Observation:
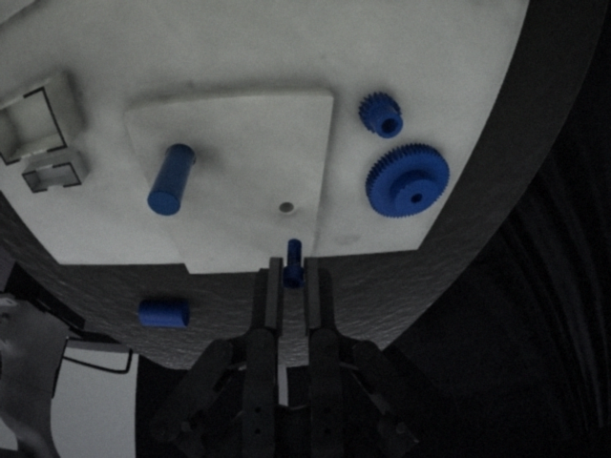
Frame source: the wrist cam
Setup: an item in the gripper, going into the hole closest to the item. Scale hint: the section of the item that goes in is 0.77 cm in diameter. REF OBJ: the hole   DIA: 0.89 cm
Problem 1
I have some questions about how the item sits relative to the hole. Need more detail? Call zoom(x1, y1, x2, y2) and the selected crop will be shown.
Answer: zoom(240, 190, 350, 300)
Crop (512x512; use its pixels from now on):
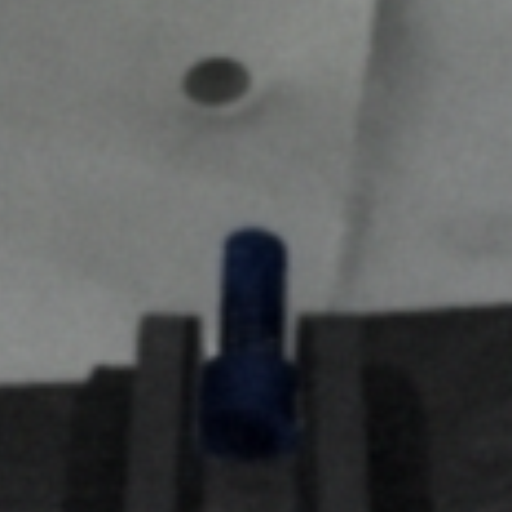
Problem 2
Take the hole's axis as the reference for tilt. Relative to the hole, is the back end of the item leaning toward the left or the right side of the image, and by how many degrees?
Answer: Toward the left side, 7 degrees
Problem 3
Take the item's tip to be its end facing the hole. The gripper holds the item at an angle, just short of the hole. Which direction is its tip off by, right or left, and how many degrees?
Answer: Right, 7 degrees
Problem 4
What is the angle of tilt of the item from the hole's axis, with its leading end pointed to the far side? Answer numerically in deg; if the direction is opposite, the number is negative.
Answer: 2
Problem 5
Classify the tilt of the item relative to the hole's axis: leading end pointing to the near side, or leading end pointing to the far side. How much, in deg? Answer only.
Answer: 2 degrees to the far side
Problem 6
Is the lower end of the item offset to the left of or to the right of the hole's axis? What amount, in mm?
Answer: 2.6 mm right
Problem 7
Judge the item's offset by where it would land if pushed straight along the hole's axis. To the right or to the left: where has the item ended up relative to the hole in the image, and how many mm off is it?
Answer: To the right, 2.6 mm
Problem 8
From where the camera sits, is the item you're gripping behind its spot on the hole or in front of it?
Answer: Behind
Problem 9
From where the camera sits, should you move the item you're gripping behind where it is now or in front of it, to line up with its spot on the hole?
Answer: In front
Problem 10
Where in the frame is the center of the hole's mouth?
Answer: (217, 83)
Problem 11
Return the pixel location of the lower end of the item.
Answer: (255, 246)
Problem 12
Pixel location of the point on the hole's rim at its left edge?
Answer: (183, 86)
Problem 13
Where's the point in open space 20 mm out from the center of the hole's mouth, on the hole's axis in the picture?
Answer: (228, 198)
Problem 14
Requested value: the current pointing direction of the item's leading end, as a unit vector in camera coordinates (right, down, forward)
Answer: [0.01, -0.75, 0.66]
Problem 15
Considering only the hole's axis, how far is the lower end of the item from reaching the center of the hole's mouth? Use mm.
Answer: 26.8 mm
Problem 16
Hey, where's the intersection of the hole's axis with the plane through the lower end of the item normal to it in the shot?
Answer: (233, 241)
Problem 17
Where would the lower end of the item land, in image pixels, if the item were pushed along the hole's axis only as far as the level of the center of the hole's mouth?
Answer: (236, 88)
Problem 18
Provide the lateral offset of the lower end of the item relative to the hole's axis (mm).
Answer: 3.0
